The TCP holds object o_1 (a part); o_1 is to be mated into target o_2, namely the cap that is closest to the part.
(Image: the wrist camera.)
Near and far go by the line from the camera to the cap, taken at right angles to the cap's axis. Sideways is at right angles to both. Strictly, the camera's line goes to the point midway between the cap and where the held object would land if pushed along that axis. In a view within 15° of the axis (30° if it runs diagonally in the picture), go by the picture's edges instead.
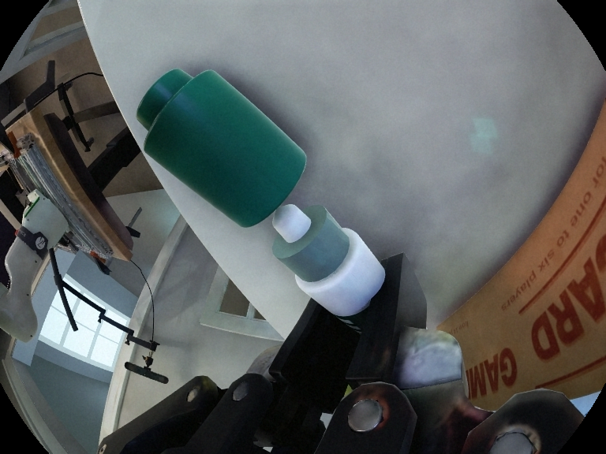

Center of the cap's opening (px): (271, 188)
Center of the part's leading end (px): (276, 207)
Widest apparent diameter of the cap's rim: 89 px
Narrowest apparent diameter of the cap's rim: 29 px
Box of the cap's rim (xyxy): [242, 155, 304, 225]
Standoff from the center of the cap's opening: 3 mm
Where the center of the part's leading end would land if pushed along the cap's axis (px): (264, 197)
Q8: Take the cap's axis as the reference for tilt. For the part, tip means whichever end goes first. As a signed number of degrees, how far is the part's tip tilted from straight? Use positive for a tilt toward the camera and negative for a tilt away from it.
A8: -4°
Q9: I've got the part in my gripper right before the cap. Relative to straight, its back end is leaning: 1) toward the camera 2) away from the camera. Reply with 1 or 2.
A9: 1
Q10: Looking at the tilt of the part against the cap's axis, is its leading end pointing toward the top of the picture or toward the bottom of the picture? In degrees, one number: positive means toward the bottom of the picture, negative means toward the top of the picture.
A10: -6
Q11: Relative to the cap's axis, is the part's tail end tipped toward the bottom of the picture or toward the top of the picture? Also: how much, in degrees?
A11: 6° down
